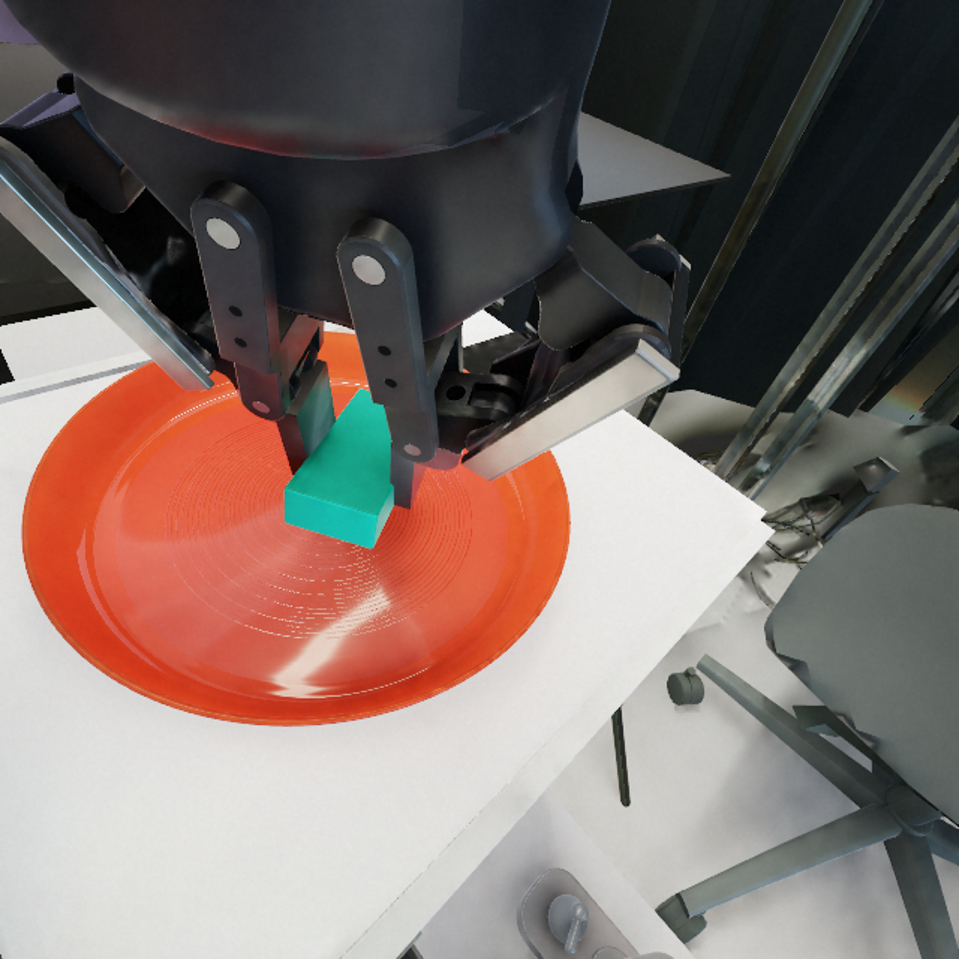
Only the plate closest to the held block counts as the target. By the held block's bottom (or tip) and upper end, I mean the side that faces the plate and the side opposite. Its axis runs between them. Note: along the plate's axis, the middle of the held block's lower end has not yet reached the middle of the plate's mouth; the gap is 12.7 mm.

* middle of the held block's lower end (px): (363, 476)
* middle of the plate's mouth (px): (328, 472)
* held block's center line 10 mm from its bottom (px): (366, 454)
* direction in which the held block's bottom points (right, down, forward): [-0.21, 0.75, 0.63]
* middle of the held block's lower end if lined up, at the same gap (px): (329, 447)
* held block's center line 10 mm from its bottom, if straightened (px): (365, 455)
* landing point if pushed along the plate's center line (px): (361, 501)
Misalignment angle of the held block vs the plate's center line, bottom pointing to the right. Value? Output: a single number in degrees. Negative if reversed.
-1
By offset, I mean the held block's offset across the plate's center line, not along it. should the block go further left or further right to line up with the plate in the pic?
further left
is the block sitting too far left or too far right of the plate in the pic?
too far right
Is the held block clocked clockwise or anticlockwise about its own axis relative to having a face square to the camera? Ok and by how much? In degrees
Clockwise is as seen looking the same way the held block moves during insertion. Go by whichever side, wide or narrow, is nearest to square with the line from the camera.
16° clockwise
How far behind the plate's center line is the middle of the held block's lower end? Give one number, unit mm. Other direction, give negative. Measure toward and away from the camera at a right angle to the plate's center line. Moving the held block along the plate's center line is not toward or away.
-13
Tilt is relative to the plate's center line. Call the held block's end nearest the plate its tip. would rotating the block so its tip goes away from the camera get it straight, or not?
yes
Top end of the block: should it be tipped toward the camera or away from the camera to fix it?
toward
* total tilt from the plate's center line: 5°
